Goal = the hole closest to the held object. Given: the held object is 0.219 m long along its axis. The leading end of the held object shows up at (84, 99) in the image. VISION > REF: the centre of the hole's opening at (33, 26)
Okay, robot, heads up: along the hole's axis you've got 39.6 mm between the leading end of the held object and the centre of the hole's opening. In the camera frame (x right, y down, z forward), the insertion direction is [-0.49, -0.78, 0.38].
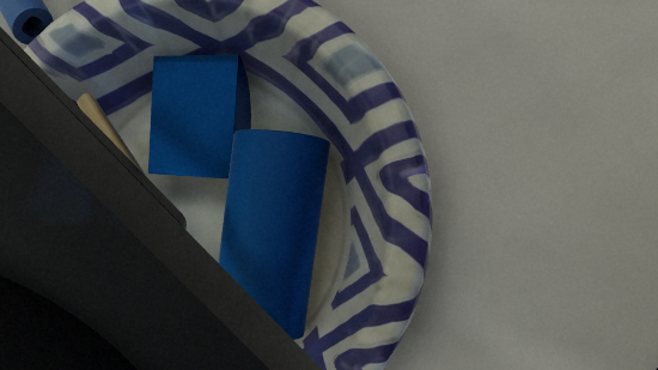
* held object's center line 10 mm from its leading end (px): (99, 121)
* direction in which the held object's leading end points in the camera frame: [-0.53, -0.78, 0.33]
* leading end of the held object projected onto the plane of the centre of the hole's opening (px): (38, 22)
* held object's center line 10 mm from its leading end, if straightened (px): (97, 120)
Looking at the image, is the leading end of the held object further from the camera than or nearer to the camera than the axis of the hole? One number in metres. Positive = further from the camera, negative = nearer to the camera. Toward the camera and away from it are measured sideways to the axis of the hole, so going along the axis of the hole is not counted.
-0.0006
